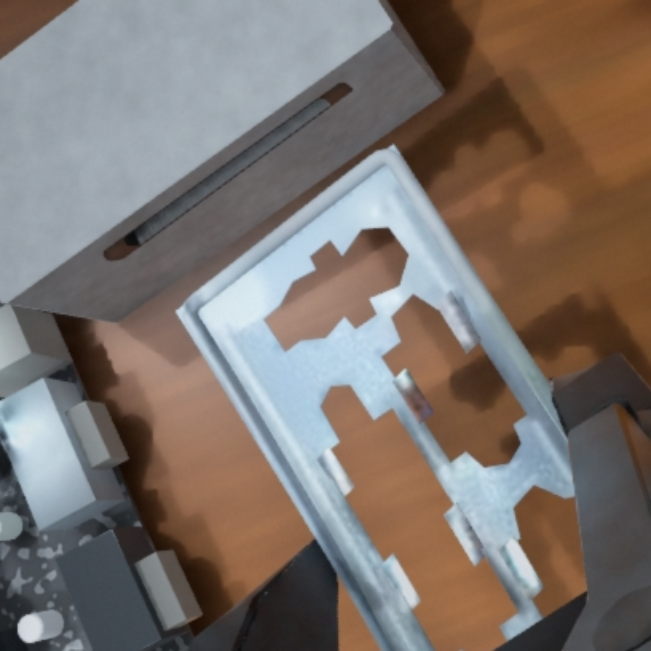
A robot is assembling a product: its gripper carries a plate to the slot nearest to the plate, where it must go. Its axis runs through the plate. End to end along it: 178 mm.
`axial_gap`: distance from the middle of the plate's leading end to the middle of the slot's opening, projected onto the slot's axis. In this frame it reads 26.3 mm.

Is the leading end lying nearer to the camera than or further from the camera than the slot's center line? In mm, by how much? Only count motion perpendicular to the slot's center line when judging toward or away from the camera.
Nearer, 25.0 mm
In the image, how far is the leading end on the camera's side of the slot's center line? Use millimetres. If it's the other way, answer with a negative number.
25.0
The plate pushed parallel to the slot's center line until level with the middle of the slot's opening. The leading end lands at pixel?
(210, 108)
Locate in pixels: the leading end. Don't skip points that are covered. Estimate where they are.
(278, 224)
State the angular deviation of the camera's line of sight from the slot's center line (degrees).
62.8°
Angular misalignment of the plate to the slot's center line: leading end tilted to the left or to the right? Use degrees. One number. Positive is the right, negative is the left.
-1.7
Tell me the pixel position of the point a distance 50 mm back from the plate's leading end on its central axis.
(426, 456)
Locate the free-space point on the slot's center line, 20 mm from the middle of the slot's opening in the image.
(269, 251)
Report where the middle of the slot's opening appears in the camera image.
(223, 173)
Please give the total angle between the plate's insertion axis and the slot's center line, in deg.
1.7°
